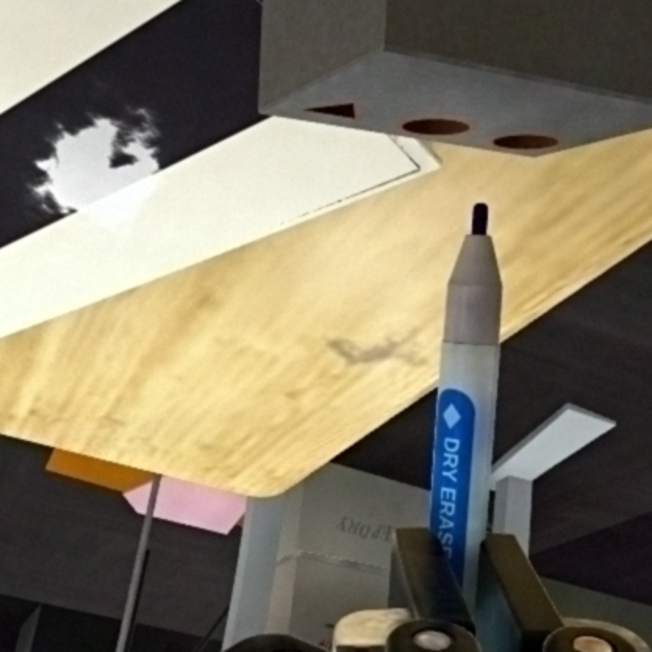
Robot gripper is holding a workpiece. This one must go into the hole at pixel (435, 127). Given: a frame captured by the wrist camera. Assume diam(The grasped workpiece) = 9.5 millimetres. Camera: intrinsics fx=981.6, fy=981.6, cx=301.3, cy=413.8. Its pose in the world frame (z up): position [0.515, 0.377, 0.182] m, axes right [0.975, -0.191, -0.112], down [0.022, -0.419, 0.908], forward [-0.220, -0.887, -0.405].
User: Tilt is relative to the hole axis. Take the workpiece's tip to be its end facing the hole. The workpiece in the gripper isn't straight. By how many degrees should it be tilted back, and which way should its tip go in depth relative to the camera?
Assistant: 6°, tip away from the camera
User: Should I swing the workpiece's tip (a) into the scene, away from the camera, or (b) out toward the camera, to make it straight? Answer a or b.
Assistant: a
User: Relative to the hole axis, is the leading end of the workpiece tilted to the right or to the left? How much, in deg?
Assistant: right, 1°
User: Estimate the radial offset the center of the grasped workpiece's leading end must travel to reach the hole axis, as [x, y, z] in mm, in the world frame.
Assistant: [-7.7, 0.8, 0.1]
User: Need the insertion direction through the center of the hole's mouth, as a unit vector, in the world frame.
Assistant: [0.04, 0.46, -0.88]
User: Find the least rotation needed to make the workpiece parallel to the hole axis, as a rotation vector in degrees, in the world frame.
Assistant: [-6, 1, 0]
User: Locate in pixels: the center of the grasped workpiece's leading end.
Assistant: [481, 202]
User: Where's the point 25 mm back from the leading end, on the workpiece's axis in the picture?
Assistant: [469, 359]
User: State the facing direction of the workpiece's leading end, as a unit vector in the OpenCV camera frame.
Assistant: [0.04, -0.99, -0.17]
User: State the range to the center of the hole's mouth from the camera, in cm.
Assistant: 16.4 cm
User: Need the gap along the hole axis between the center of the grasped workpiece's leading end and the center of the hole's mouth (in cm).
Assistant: 1.2 cm
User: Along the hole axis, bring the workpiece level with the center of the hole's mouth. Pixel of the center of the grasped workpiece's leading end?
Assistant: [485, 128]
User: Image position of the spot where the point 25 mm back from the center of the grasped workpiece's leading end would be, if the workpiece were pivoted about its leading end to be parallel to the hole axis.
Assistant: [472, 360]
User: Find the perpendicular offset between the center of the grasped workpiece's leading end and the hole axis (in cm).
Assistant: 0.8 cm
